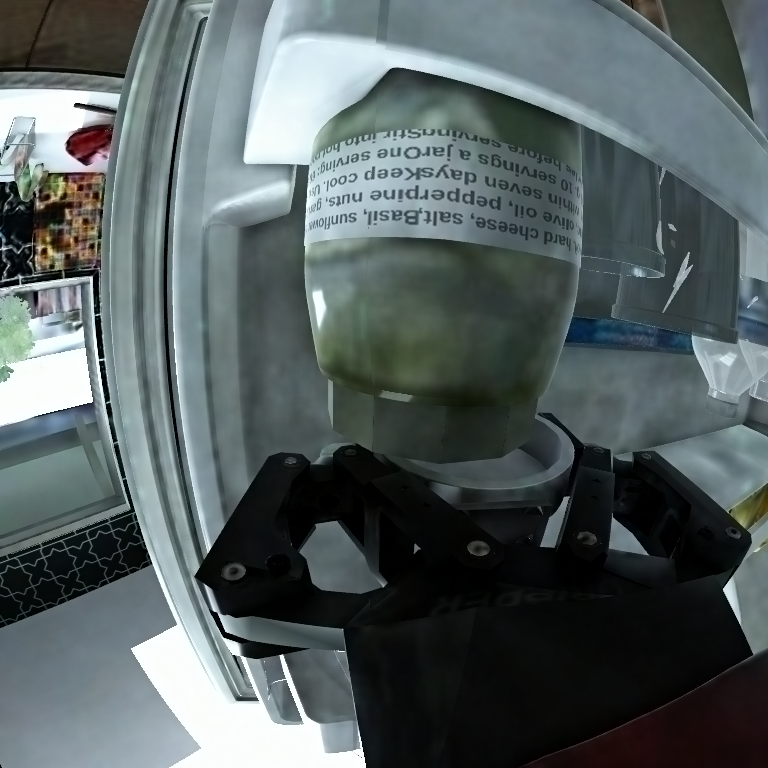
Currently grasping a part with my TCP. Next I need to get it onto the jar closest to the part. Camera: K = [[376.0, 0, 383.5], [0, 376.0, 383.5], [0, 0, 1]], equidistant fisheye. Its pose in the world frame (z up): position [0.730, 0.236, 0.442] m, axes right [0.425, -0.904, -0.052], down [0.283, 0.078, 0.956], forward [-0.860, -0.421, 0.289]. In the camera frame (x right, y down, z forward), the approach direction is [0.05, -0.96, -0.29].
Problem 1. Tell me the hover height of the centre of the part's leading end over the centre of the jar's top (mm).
7.8 mm

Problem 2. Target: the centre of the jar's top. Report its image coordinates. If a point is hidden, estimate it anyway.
(430, 415)

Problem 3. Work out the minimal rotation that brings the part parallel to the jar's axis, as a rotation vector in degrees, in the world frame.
[-1, 0, 0]

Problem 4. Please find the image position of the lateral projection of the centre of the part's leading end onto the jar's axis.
(427, 437)

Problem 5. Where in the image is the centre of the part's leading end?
(474, 432)

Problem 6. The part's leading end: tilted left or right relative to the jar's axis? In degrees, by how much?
Left, 1.2°

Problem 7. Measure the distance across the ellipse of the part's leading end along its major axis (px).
206 px

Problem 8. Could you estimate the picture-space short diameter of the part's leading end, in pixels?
88 px

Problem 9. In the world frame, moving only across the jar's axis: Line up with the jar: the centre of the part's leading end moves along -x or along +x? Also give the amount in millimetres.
-x, 2.4 mm

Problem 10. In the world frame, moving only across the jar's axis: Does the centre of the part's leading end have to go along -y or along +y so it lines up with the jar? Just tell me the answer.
+y

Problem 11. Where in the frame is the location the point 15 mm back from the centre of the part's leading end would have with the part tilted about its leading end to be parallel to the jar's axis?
(468, 468)

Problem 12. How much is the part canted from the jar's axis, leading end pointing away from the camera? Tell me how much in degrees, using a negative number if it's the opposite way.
-0.9

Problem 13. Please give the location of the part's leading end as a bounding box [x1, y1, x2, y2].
[370, 397, 574, 488]

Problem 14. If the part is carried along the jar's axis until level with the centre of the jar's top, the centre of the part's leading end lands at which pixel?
(477, 411)

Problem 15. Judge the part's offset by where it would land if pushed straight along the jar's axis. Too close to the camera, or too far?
Too far.

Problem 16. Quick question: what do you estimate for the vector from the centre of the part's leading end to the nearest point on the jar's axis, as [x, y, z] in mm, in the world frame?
[-2.4, 18.4, 0.0]

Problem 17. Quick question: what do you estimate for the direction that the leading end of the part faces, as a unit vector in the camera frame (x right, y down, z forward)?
[0.03, -0.95, -0.30]

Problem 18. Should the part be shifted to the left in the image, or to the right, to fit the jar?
It should be shifted to the left.

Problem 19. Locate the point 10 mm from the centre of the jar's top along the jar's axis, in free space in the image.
(427, 442)
